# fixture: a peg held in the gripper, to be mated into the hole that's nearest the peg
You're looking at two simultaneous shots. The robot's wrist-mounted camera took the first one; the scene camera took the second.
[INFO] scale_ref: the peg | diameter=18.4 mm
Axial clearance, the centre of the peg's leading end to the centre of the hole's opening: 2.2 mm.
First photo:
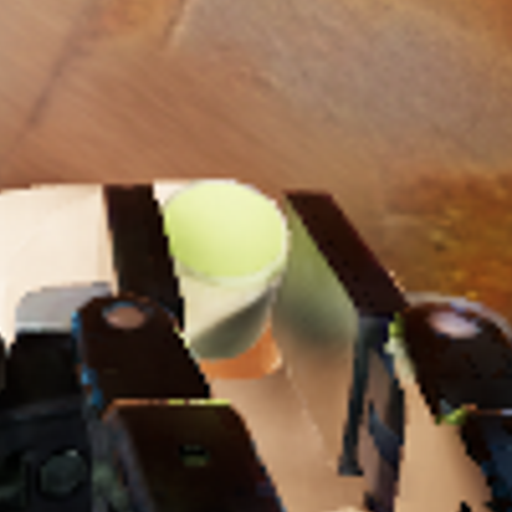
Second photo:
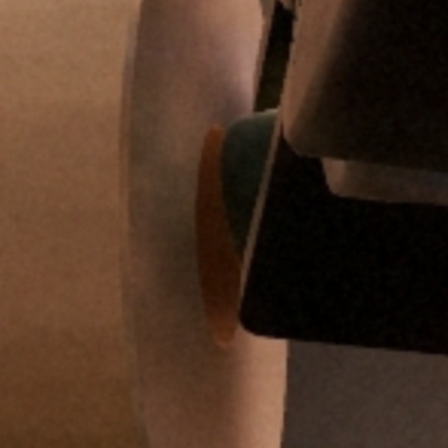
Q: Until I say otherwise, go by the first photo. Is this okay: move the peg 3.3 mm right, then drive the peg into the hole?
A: Not yet. Swing the peg's tail end 11 deg farther from the camera, pivoting on its leading end. Then make that move, and push it straight in.
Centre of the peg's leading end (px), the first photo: (202, 309)
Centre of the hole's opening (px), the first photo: (221, 326)
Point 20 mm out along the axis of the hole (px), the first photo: (251, 225)
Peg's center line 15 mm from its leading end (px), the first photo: (219, 247)
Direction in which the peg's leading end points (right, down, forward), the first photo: [-0.05, 0.70, 0.71]
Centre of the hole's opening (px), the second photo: (221, 235)
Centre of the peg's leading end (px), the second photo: (251, 218)
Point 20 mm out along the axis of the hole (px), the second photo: (442, 225)
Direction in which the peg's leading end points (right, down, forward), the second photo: [-0.96, 0.23, 0.17]
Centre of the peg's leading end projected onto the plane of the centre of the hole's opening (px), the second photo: (227, 219)
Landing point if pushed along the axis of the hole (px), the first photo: (199, 319)

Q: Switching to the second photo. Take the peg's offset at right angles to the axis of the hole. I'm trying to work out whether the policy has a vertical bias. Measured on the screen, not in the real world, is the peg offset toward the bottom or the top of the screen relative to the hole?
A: Top

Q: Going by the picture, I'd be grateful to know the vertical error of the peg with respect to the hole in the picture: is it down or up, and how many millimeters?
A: Up, 1.4 mm
